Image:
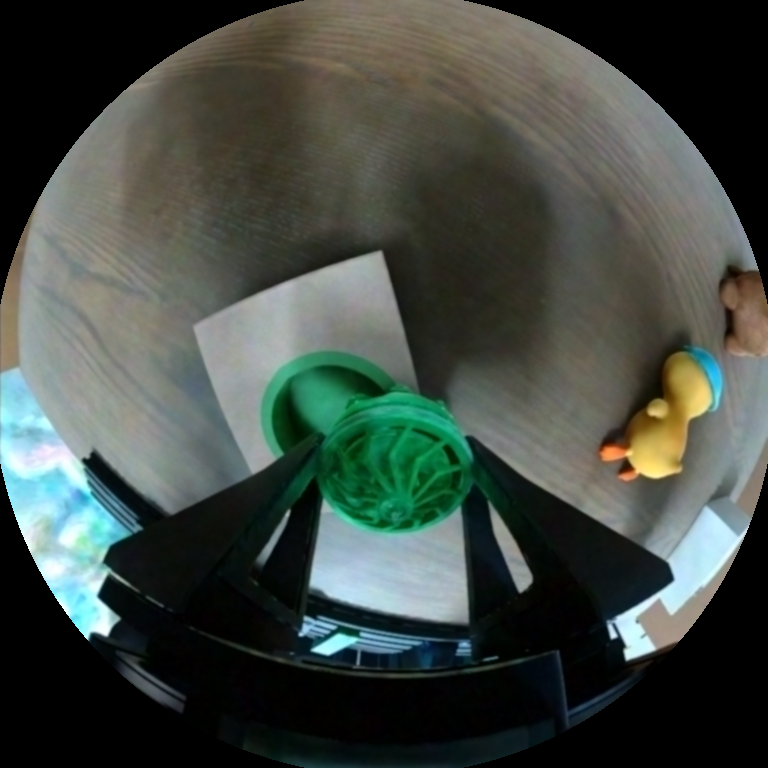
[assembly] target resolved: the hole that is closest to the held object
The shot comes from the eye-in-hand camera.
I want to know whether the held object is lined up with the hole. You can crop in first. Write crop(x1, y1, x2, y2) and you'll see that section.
crop(140, 230, 530, 620)
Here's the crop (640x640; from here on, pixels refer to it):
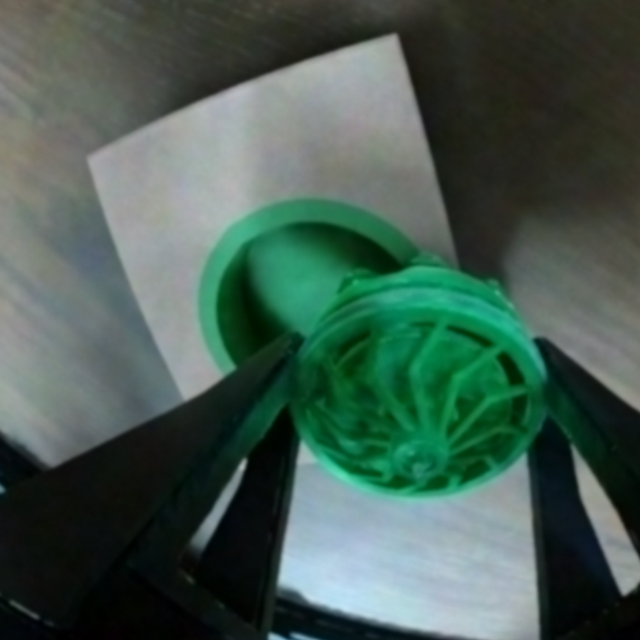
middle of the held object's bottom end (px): [417, 352]
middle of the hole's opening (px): [315, 327]
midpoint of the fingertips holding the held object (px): [418, 358]
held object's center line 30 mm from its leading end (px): [417, 441]
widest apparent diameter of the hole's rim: 215 px
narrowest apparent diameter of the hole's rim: 187 px
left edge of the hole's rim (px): [214, 301]
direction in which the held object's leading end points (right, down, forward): [0.03, -0.33, 0.94]
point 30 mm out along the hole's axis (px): [282, 400]
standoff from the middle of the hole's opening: 1.9 mm
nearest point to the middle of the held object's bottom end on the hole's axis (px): [313, 331]
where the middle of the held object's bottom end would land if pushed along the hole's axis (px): [417, 348]
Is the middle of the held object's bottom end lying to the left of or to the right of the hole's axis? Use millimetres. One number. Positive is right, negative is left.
24.8
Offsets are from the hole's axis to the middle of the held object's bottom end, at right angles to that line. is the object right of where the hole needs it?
yes
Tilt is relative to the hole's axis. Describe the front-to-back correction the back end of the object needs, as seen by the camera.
Leaning toward the camera
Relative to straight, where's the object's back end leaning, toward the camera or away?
It's leaning away from the camera.
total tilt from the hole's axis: 3°
